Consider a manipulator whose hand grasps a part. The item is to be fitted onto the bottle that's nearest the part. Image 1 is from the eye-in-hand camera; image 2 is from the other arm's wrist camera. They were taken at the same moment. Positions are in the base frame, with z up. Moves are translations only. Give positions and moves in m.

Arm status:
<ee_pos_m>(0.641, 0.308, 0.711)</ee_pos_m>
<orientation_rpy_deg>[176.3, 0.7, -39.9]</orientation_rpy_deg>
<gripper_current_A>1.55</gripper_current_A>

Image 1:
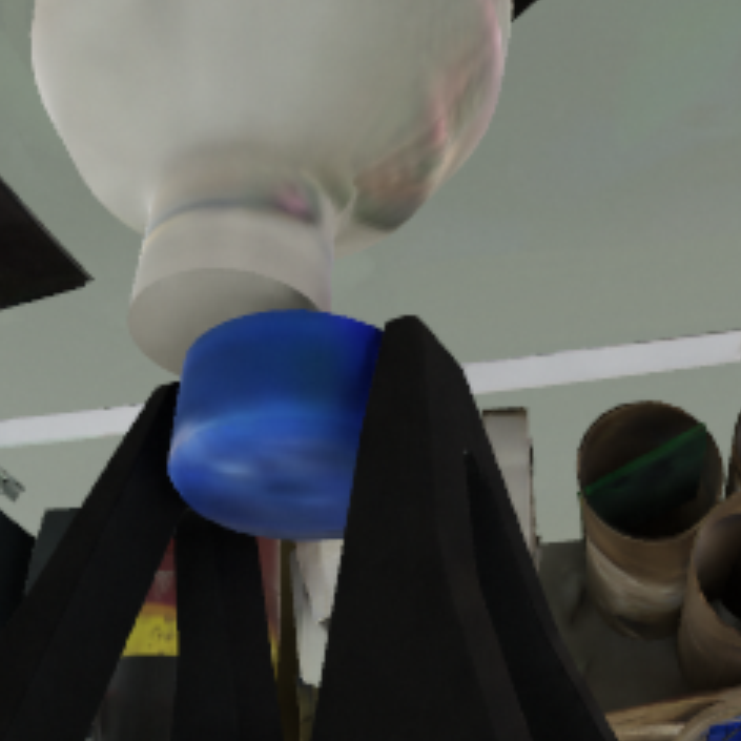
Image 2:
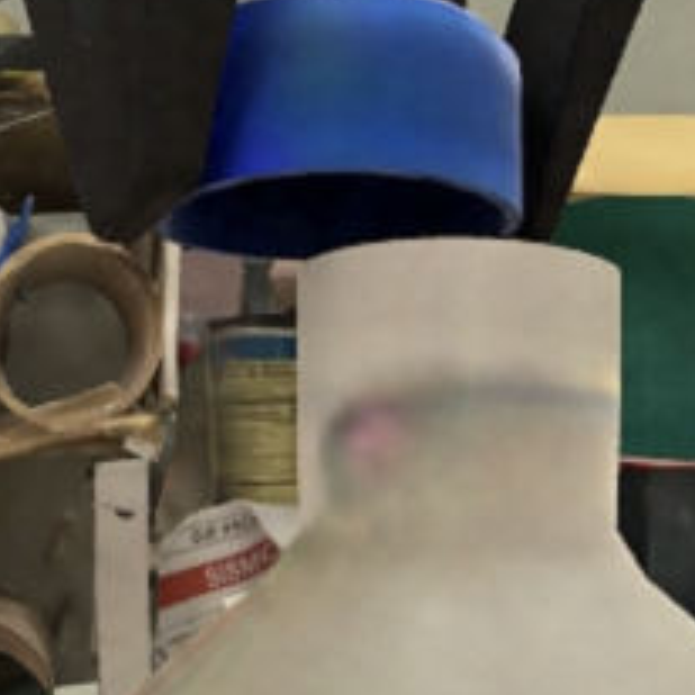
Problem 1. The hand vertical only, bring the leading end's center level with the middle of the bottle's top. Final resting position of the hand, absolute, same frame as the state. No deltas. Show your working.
Now at (0.641, 0.308, 0.711)
Move by (0.000, 0.000, -0.004)
x: 0.641 + 0.000 = 0.641
y: 0.308 + 0.000 = 0.308
z: 0.711 - 0.004 = 0.707
Final answer: (0.641, 0.308, 0.707)
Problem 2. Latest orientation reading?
[176.3, 0.7, -39.9]
